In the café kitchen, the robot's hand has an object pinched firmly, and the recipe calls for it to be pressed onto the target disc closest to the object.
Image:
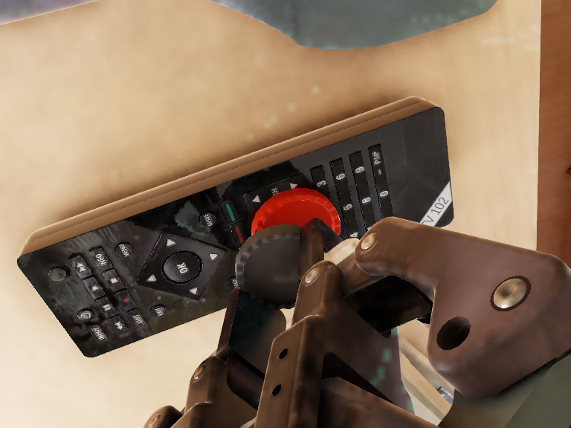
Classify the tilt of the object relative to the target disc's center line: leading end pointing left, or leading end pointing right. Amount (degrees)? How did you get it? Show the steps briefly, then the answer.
Leading end at (282, 262)
10 mm back along its center line: (285, 280)
If it were straight, that would be at (289, 279)
The difference has a component of 3.6 px left
At about 3.01 px/mm, that's 3.6 / 3.01 = 1.2 mm
Its rear end leans asin(1.2 / 10) = 7° that way, so its leading end points right
Answer: 7 deg right
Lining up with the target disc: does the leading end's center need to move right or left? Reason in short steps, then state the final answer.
Leading end at (282, 262), target disc at (298, 234)
Gap along the axis ≈ 11.4 mm
Pushed straight on, it lands at (275, 244)
Its miss has a component of 24.8 px left
Scale that way ≈ 2.72 px/mm
Offset = 24.8 / 2.72 = 9.1 mm
Answer: right
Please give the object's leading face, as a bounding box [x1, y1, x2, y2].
[235, 222, 328, 298]
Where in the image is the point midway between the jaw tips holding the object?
(292, 271)
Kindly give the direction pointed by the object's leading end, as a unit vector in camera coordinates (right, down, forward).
[-0.12, -0.53, 0.84]
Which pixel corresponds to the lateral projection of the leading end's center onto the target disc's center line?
(306, 252)
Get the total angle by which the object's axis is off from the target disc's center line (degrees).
7
